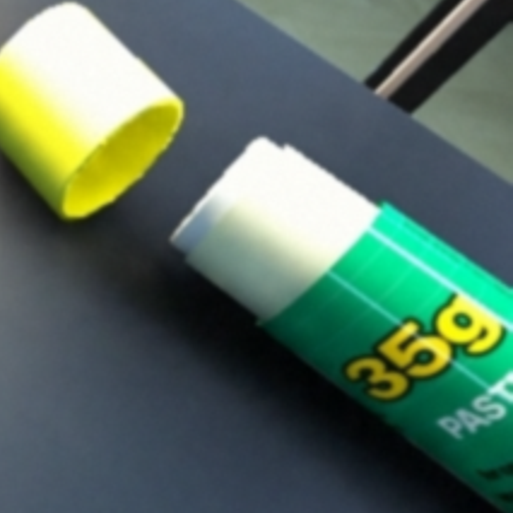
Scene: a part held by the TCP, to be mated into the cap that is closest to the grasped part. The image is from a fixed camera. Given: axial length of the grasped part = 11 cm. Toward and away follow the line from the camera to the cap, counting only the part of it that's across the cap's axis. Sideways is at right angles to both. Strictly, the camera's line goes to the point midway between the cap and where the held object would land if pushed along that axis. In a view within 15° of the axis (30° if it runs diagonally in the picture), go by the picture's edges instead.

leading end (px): (212, 190)
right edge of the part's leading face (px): (260, 135)
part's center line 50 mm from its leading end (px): (430, 349)
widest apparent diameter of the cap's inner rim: 153 px
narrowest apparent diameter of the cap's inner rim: 47 px
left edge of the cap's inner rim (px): (67, 216)
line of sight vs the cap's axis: 70 degrees
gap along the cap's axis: 14.4 mm
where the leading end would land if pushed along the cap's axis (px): (165, 143)
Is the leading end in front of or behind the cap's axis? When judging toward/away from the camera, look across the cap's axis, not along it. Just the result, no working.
behind
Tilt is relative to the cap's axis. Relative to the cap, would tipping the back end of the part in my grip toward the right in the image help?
No
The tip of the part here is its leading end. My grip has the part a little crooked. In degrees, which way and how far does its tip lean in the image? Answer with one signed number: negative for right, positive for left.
8°
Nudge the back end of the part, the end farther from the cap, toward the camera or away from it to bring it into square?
Toward the camera
